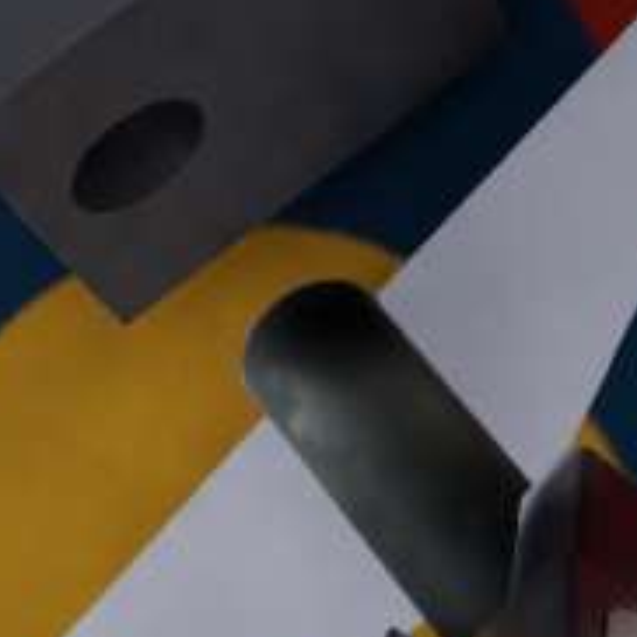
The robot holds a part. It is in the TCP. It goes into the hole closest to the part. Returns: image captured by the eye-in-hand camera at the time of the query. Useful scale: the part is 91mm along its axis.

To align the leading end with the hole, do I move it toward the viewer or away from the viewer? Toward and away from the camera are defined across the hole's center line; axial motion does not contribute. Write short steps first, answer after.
Leading end at [284, 312], hole at [138, 157]
Gap along the axis ≈ 24.9 mm
Pushed straight in, it lands at [149, 137]
Its miss has a component of 8.7 px toward the viewer
Scale that way ≈ 4.58 px/mm
Offset = 8.7 / 4.58 = 1.9 mm
Answer: away
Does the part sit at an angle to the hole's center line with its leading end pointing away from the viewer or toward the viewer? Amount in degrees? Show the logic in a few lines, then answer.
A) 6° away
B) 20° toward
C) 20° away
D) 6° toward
If it were straight, the part would be seen about 68° from end-on
It's seen about 62° from end-on
Its tail end leans 68 - 62 = 6° toward the viewer, so its leading end points away from the viewer
Answer: A
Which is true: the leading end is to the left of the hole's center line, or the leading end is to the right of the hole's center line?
right
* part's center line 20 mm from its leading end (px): [403, 459]
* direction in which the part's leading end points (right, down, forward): [-0.53, -0.67, 0.52]
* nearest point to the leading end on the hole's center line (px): [271, 331]
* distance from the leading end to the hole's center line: 2.9 mm
